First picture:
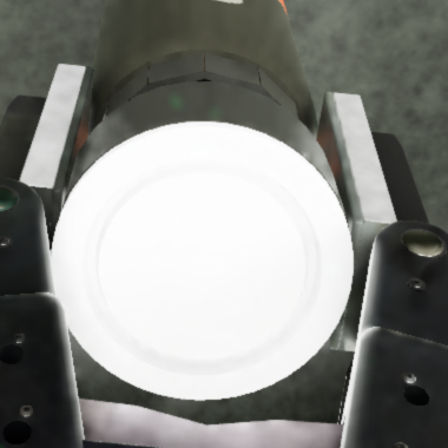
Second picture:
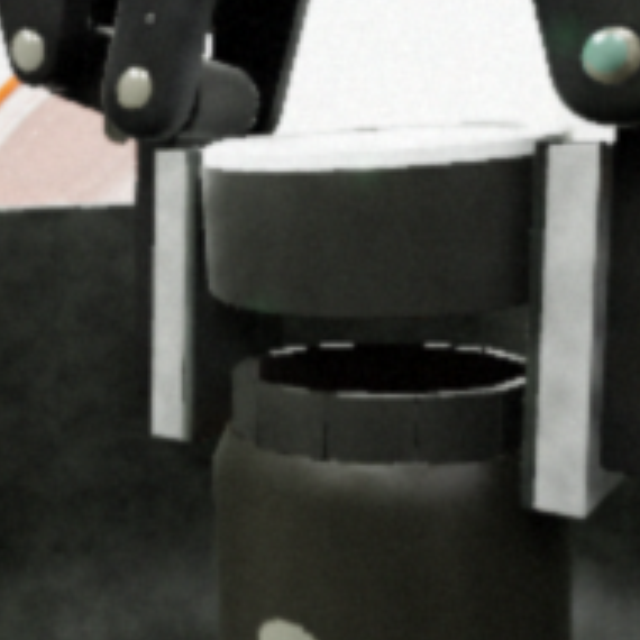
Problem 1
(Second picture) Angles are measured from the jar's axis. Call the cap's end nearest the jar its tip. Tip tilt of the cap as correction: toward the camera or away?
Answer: As correction, the tip should be tilted 6° toward the camera.
